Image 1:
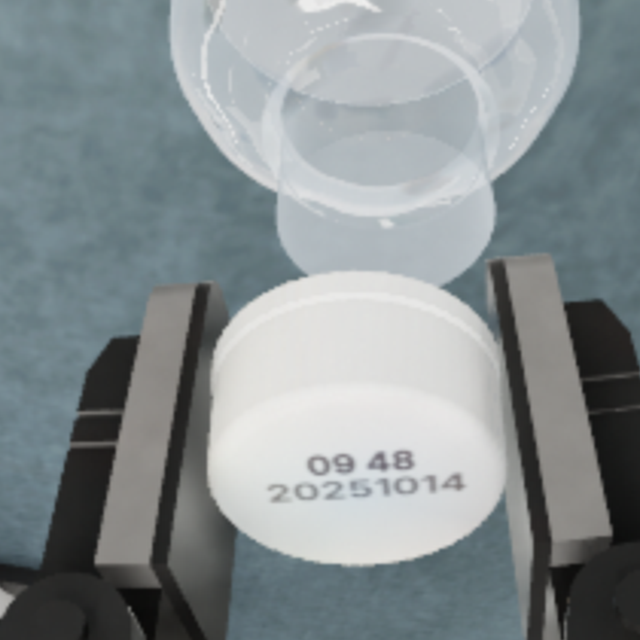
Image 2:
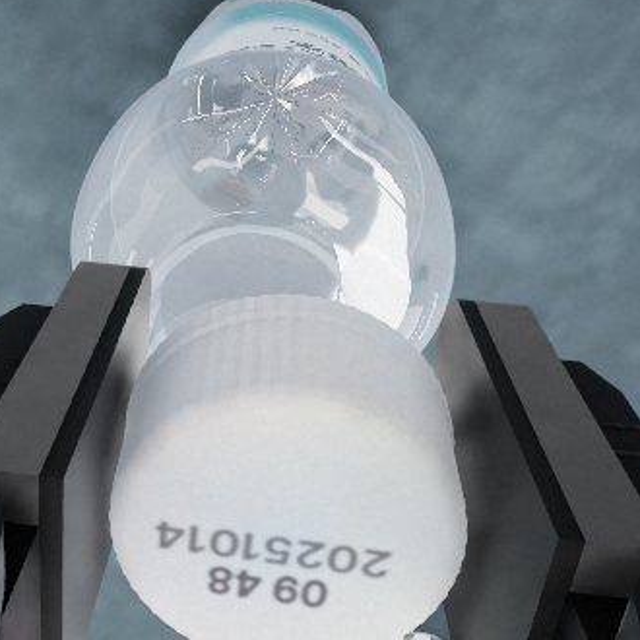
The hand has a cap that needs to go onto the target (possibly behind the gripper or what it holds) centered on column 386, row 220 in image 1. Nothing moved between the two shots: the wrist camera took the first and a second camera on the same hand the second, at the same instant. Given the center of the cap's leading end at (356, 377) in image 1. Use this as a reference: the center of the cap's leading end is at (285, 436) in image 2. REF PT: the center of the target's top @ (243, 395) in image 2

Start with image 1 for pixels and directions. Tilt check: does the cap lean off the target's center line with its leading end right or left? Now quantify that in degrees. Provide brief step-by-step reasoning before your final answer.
Leading end at (356, 377)
10 mm back along its center line: (357, 451)
If it were straight, that would be at (358, 453)
The difference has a component of 1.0 px left
At about 10.11 px/mm, that's 1.0 / 10.11 = 0.1 mm
Its rear end leans asin(0.1 / 10) = 1° that way, so its leading end points right
=> right, 1°
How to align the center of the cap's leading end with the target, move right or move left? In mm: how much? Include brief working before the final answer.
Leading end at (356, 377), target at (386, 220)
Gap along the axis ≈ 17.3 mm
Pushed straight on, it lands at (354, 265)
Its miss has a component of 33.0 px left
Scale that way ≈ 8.68 px/mm
Offset = 33.0 / 8.68 = 3.8 mm
=> right, 3.8 mm
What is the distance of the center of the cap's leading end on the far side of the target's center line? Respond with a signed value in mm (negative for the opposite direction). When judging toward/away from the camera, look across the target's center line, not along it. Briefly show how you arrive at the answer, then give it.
Image 1: leading end at (356, 377), target at (386, 220)
Image 2: leading end at (285, 436), target at (243, 395)
Let g be the gap along the axis, d the offset away from image 1's camera, and s the offset to the right in image 1
s ≈ -3.8 mm
In image 1 it looks 16.3 mm out along the axis: 0.65 g + 0.76 d + 0.02 s = 16.3
In image 2 it looks 3.4 mm out along the axis: 0.52 g - 0.85 d - 0.06 s = 3.4
Solving: g = 17.2 mm, d = 6.8 mm
=> 6.8
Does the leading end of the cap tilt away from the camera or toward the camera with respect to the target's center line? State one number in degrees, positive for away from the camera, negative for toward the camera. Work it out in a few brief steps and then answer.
Leading end at (356, 377)
10 mm back along its center line: (357, 451)
If it were straight, that would be at (358, 453)
The difference has a component of 1.6 px toward the camera
At about 5.98 px/mm, that's 1.6 / 5.98 = 0.3 mm
Its rear end leans asin(0.3 / 10) = 2° that way, so its leading end points away from the camera
=> 2
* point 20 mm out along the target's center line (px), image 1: (393, 351)
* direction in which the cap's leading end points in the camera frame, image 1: [0.00, -0.67, 0.74]
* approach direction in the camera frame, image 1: [-0.01, -0.69, 0.72]
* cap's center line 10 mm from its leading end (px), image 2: (284, 504)
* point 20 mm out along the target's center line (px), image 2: (232, 502)
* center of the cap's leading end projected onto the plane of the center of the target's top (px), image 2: (287, 350)
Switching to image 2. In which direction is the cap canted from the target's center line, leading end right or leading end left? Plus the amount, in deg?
0°
